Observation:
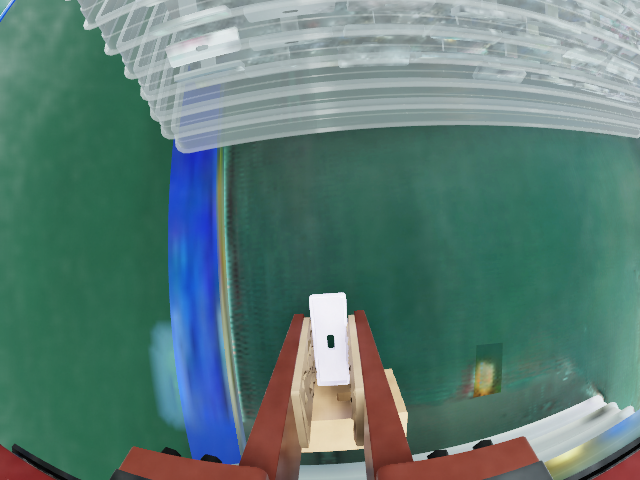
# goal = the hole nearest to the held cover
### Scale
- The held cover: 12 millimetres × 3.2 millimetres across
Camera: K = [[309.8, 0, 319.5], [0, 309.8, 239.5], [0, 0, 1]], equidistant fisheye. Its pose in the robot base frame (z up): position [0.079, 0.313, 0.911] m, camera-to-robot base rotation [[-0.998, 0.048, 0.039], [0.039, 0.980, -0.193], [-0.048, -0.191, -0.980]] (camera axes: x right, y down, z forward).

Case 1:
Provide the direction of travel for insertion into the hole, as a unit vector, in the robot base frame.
[-0.04, 0.94, -0.33]
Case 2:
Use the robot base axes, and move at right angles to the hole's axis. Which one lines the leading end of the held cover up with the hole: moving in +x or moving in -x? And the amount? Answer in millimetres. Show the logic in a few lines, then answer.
Move right ≈ 7.7 mm, along [-1.00, -0.04, 0.01]
Move away from the camera ≈ 0.3 mm, along [0.00, -0.33, -0.95]
x: 7.7 × -1.0 + 0.3 × 0.0 = -7.7 mm
Answer: -x, 7.7 mm
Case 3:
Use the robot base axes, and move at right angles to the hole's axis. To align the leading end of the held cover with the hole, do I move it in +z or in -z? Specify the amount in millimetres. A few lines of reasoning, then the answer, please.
Move right ≈ 7.7 mm, along [-1.00, -0.04, 0.01]
Move away from the camera ≈ 0.3 mm, along [0.00, -0.33, -0.95]
z: 7.7 × 0.01 + 0.3 × -0.95 = -0.2 mm
Answer: -z, 0.2 mm
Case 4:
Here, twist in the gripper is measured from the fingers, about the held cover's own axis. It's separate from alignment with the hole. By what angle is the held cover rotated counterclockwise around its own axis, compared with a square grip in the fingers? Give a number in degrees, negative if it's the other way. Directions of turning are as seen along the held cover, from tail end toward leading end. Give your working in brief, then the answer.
Across its leading end, its midline runs from (317, 384) to (350, 382)
Square in the fingers, that would run from (317, 383) to (350, 382)
So it's rolled about 1° counterclockwise
Answer: +1
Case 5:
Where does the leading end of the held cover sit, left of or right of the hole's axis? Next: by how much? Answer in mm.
Left, 7.7 mm
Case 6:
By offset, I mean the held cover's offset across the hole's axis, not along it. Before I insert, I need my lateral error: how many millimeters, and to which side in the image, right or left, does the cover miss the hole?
7.7 mm, left
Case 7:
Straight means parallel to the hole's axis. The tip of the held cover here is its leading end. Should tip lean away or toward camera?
toward
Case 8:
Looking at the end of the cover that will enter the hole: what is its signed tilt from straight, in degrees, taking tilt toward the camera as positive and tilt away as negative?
-3°
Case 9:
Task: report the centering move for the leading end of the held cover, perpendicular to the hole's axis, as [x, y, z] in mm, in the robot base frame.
[-7.7, -0.4, -0.2]
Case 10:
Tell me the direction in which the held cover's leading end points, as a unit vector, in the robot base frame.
[-0.02, 0.93, -0.37]
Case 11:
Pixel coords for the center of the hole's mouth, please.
(355, 395)
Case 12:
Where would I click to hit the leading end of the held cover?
(333, 383)
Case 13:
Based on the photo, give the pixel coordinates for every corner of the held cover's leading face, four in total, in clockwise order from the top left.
(317, 381), (349, 379), (350, 384), (317, 386)
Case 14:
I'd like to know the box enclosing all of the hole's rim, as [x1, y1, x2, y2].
[336, 389, 374, 401]
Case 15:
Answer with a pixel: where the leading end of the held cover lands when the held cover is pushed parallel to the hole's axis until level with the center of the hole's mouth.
(335, 397)
